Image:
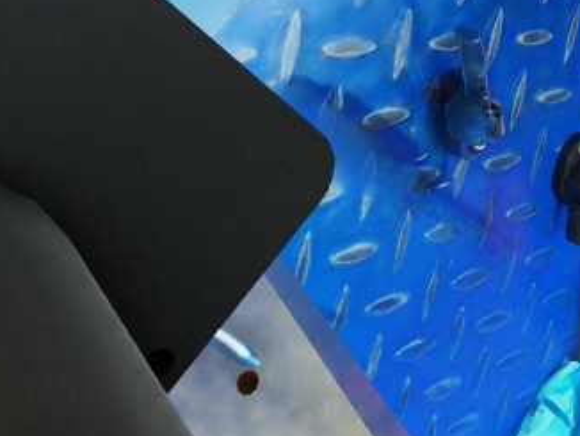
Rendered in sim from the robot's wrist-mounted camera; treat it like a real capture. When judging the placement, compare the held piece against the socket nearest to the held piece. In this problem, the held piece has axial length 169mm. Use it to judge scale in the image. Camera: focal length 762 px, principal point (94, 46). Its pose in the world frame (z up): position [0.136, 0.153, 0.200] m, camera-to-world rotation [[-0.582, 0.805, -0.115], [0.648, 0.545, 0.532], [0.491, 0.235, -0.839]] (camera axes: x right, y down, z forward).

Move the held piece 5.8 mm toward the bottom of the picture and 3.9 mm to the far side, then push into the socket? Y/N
No. Swing the held piece's tail end 10° to the near side, pivoting on its leading end. Then make that move, and slide it straight in.
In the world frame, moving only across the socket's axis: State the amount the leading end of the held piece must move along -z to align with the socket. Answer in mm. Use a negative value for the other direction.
2.9
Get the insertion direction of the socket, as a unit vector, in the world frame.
[0.00, 1.00, 0.00]
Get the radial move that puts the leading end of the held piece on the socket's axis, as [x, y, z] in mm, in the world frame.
[6.4, 0.0, -2.9]
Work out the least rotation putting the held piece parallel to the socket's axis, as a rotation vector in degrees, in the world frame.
[-10, 0, -1]
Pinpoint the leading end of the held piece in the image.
(257, 363)
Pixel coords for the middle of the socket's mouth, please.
(247, 382)
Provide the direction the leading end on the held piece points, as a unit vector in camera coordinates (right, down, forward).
[0.73, 0.57, 0.37]
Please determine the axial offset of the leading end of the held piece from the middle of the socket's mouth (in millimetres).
4.9
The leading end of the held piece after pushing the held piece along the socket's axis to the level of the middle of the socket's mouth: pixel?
(266, 369)
